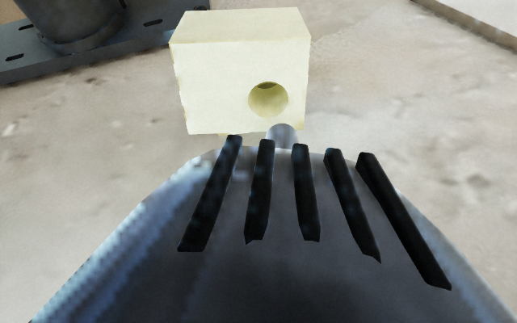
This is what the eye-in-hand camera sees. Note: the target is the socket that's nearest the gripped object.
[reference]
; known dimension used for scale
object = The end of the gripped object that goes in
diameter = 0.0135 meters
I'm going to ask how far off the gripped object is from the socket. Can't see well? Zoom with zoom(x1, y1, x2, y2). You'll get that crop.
zoom(190, 30, 400, 240)
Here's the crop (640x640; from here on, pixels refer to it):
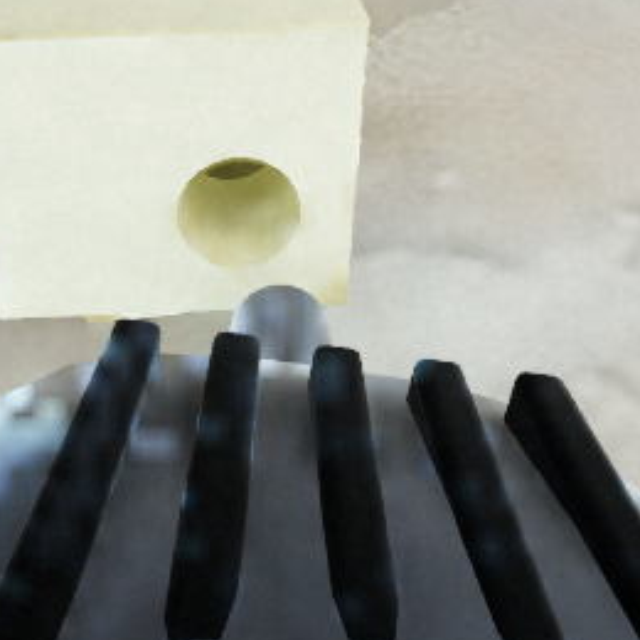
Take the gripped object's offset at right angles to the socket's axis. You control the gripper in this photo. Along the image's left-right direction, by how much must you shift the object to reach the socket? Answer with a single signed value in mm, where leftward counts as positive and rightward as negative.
+3.2 mm
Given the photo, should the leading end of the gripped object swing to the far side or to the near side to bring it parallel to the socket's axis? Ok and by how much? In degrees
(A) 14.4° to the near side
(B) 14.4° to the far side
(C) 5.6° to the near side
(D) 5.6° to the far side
A
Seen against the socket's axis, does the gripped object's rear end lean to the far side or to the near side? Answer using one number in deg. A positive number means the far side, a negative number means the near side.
-14.4
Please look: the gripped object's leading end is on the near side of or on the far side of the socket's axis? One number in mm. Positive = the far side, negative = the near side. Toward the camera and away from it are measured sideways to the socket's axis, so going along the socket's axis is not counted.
10.3
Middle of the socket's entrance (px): [238, 215]
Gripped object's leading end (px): [280, 328]
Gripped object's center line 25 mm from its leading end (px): [276, 426]
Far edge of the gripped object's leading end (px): [284, 372]
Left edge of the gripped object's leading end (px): [231, 333]
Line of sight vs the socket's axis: 29.5°
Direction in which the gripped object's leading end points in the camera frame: [0.08, -0.45, 0.89]
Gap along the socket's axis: 10.2 mm
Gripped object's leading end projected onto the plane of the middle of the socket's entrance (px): [273, 281]
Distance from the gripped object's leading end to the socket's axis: 10.8 mm
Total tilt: 15.0°
